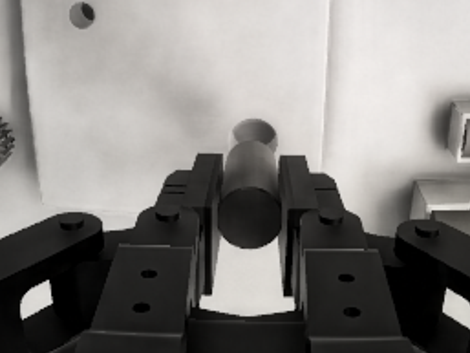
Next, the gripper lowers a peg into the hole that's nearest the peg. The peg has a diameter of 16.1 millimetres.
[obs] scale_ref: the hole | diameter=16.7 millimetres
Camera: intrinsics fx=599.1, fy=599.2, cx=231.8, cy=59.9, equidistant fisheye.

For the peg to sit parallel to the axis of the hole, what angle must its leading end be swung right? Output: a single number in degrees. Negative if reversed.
1
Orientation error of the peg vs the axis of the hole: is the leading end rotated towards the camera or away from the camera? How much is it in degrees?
10° away
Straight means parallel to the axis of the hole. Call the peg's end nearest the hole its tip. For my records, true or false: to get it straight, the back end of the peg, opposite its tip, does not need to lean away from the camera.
False
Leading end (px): (251, 164)
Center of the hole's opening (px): (253, 141)
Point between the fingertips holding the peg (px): (249, 198)
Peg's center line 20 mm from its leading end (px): (250, 183)
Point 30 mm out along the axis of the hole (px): (249, 180)
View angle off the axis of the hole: 23°
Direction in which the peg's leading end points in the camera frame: [0.04, -0.09, 0.99]
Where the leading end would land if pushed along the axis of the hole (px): (253, 141)
